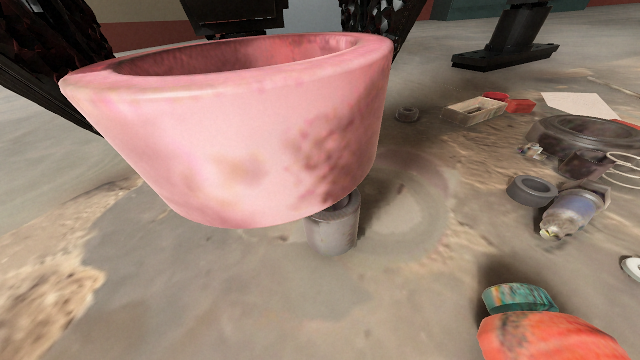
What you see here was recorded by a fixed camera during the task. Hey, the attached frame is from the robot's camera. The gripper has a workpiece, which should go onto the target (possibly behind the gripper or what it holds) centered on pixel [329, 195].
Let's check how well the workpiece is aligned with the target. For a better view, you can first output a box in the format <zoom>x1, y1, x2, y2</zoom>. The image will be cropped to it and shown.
<zoom>110, 0, 430, 320</zoom>
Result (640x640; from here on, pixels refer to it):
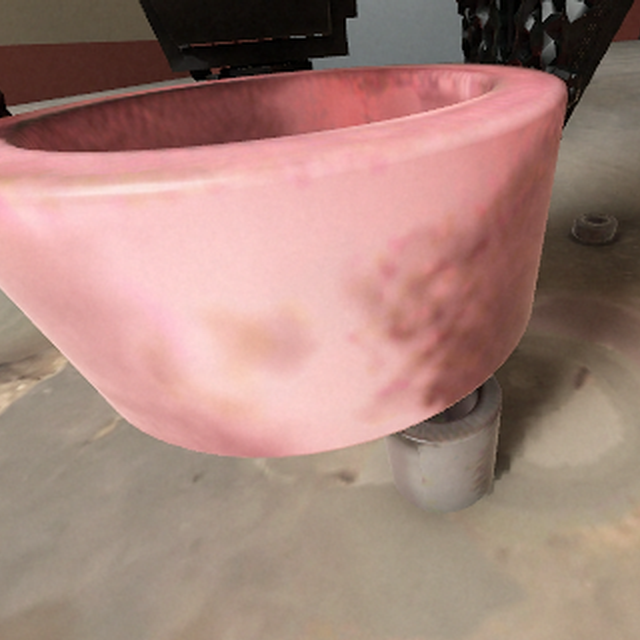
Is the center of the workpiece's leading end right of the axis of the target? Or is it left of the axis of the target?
left
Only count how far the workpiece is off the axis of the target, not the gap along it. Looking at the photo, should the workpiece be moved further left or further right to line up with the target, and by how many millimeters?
Further right, 18.2 mm
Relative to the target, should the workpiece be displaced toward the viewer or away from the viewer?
Toward the viewer
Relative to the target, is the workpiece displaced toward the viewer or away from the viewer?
Away from the viewer
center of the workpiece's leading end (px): (329, 290)
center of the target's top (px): (438, 391)
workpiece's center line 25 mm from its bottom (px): (287, 130)
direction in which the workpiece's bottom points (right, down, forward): [0.06, 0.74, 0.67]
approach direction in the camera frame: [0.07, 0.75, 0.66]
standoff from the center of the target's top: 2.61 cm
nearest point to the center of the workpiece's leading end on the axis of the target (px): (433, 287)
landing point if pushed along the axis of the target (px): (356, 391)
